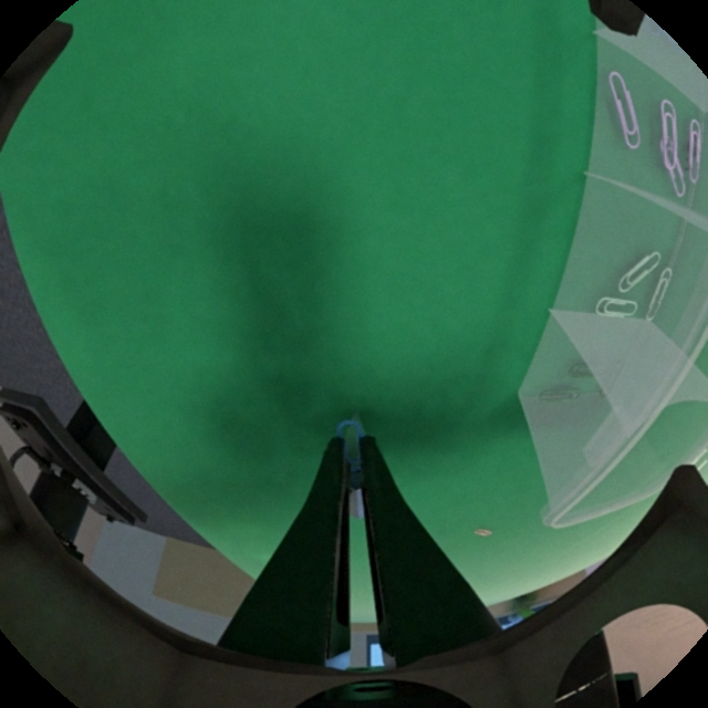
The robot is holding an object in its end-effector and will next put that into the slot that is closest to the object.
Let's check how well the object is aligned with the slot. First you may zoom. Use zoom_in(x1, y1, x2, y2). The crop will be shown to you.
zoom_in(310, 410, 430, 530)
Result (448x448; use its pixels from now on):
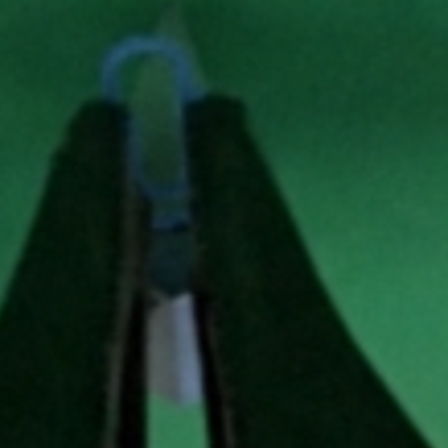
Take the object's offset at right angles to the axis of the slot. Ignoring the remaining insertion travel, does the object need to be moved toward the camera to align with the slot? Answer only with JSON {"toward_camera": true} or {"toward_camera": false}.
{"toward_camera": false}
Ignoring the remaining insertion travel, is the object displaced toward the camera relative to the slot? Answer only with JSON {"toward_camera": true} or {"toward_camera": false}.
{"toward_camera": true}
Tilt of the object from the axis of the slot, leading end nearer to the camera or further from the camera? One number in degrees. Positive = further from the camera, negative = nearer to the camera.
-2
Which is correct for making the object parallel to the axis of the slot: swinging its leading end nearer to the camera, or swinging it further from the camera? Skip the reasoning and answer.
further
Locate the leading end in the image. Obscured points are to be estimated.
(165, 224)
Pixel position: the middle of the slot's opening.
(172, 223)
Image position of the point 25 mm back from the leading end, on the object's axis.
(153, 65)
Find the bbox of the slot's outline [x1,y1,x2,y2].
[125, 212, 220, 233]
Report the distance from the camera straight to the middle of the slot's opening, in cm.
12.1 cm
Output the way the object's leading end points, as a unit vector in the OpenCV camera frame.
[0.04, 0.81, 0.59]
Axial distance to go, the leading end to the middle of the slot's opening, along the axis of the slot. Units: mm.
2.9 mm
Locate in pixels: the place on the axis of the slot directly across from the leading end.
(172, 208)
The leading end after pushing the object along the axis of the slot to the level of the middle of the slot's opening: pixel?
(166, 239)
